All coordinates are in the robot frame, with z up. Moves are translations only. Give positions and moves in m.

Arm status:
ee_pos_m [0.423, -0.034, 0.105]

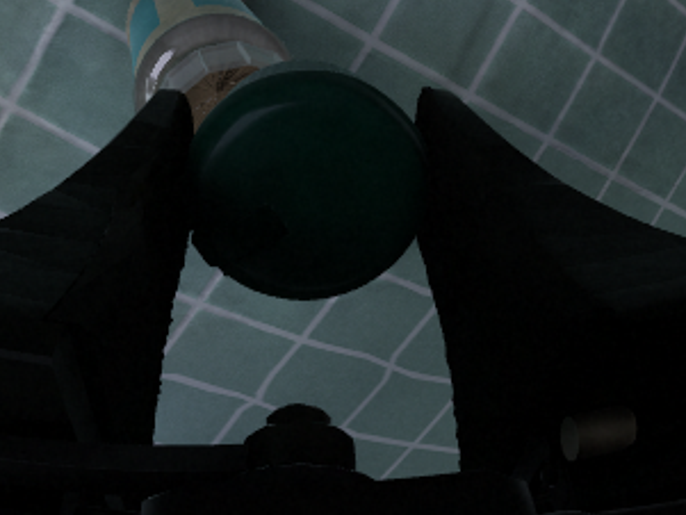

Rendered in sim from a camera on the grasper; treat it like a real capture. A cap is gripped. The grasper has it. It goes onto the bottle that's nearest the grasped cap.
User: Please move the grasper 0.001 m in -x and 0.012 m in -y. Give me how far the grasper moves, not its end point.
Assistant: [-0.001, -0.012, 0.000]
